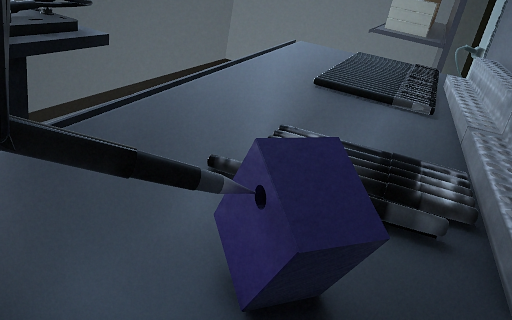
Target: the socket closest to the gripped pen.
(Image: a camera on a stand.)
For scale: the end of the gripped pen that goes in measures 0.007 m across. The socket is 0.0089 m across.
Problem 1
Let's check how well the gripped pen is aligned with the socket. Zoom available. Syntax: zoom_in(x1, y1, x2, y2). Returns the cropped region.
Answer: zoom_in(180, 140, 280, 240)
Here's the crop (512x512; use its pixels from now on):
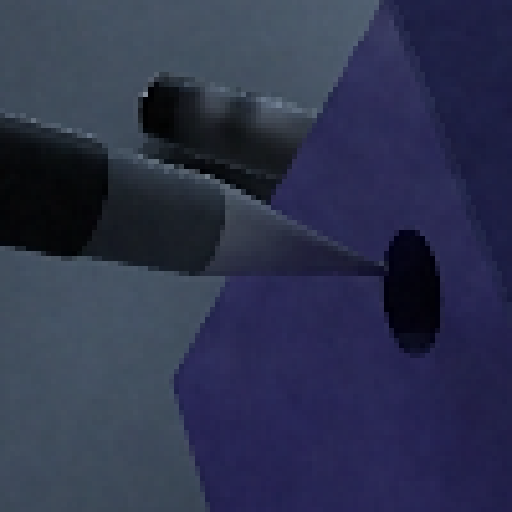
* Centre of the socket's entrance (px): (411, 292)
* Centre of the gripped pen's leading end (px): (386, 272)
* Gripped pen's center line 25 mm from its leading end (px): (66, 194)
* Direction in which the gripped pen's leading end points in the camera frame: [0.83, 0.24, 0.50]
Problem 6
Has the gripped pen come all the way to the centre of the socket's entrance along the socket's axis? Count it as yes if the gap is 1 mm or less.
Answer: Yes
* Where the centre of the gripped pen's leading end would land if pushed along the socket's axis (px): (391, 271)
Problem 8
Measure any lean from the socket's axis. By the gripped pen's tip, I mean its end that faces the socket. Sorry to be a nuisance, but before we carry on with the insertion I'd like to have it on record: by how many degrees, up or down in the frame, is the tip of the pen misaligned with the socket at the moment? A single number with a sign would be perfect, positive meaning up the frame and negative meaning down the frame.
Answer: -15°
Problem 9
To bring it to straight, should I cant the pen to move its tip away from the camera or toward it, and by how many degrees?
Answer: Tip toward the camera, 5°
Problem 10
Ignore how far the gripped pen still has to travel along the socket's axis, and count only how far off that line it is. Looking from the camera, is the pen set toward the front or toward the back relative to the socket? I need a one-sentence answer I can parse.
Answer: It is set toward the back.
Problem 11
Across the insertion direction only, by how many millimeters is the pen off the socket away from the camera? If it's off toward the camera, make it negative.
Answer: +2.9 mm
